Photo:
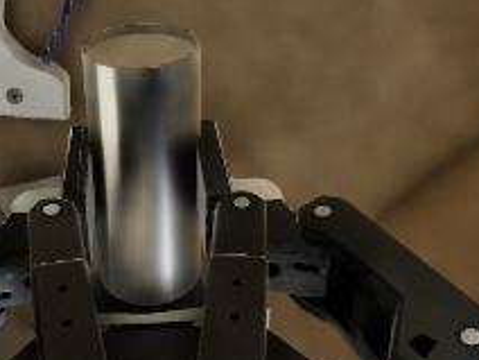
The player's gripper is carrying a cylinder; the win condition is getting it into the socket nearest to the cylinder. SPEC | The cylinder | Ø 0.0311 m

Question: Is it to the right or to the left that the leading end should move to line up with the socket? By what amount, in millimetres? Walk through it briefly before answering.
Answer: Leading end at (150, 272), socket at (142, 292)
Gap along the axis ≈ 6.4 mm
Pushed straight in, it lands at (150, 288)
Its miss has a component of 8.0 px to the right
Scale that way ≈ 3.17 px/mm
Offset = 8.0 / 3.17 = 2.5 mm
So: left, 2.5 mm
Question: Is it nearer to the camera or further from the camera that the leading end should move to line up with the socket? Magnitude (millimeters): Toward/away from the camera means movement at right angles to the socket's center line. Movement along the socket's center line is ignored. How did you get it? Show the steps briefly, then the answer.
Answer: Leading end at (150, 272), socket at (142, 292)
Gap along the axis ≈ 6.4 mm
Pushed straight in, it lands at (150, 288)
Its miss has a component of 3.4 px further from the camera
Scale that way ≈ 1.84 px/mm
Offset = 3.4 / 1.84 = 1.8 mm
So: nearer, 1.8 mm
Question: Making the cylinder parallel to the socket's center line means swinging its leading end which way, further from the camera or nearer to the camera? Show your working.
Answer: Leading end at (150, 272)
50 mm back along its center line: (144, 135)
If it were straight, that would be at (144, 128)
The difference has a component of 6.7 px nearer to the camera
At about 1.44 px/mm, that's 6.7 / 1.44 = 4.7 mm
Its rear end leans asin(4.7 / 50) = 5° that way, so its leading end points further from the camera
So: nearer
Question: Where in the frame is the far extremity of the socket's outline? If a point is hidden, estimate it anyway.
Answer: (141, 262)
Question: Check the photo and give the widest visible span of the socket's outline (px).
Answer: 109 px
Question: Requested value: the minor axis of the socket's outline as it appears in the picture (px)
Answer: 63 px
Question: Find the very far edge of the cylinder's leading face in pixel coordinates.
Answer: (148, 242)
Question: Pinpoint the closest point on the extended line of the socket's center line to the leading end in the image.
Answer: (142, 276)
